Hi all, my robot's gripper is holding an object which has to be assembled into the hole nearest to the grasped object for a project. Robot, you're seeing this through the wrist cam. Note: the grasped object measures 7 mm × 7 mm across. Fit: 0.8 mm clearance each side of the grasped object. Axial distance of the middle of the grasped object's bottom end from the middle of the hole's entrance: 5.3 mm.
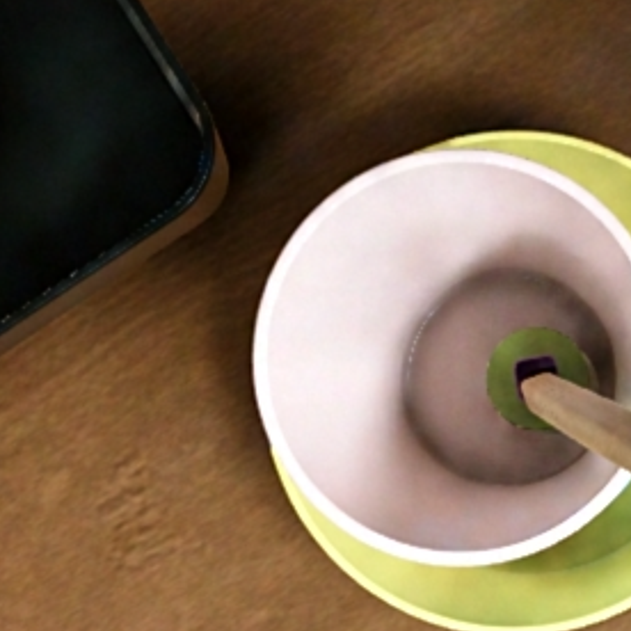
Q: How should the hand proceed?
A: Tilt the object's rear end 14° to the left and 7° toward the top of the picture, pivoting on its leading end. Roll it 10° clockwise, as seen from its rear end. Shift the object 1 mm to the left and 3 mm toward the top of the picture. Then guide it straight in.
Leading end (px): (539, 391)
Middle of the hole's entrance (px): (536, 378)
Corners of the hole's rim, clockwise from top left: (513, 362), (553, 355), (560, 394), (520, 401)
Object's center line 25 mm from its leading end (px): (557, 401)
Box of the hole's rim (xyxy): [513, 355, 560, 401]
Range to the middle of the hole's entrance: 31.1 cm
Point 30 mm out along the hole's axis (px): (521, 368)
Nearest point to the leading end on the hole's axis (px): (534, 376)
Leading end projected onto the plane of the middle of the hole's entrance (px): (541, 393)
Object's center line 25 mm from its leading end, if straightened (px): (526, 384)
